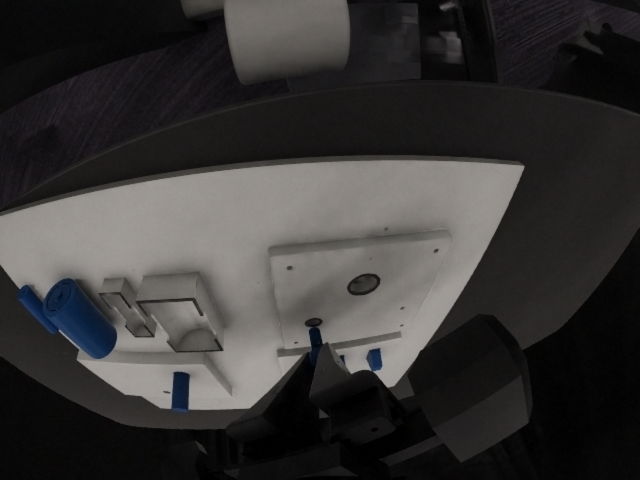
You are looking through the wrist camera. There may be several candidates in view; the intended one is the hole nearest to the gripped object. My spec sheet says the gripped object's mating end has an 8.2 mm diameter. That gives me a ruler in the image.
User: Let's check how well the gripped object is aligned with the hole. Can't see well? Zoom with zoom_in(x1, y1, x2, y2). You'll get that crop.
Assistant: zoom_in(260, 270, 360, 370)
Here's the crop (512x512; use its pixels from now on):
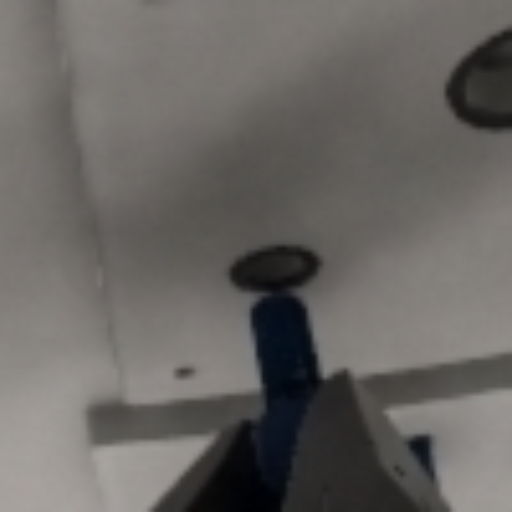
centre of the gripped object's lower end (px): [277, 311]
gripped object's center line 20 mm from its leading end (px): [301, 421]
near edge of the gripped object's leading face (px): [274, 292]
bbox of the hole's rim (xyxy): [244, 253, 305, 286]
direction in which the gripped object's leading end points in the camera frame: [-0.17, -0.50, 0.85]
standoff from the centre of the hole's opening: 3.7 mm
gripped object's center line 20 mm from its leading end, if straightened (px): [301, 436]
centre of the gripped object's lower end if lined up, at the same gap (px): [279, 292]
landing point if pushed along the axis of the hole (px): [273, 288]

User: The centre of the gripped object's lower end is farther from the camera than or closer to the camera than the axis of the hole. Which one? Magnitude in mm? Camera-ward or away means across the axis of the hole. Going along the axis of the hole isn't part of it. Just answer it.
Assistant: farther, 5.3 mm

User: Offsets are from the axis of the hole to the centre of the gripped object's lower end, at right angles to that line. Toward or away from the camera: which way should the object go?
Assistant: Toward the camera

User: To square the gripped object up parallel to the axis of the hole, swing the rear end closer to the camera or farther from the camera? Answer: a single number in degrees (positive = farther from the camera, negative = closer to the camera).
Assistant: +11.8

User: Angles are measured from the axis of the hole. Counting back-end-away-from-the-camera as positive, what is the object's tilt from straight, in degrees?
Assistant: -11.8 degrees

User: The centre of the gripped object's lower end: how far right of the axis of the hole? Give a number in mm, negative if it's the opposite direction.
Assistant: -0.7
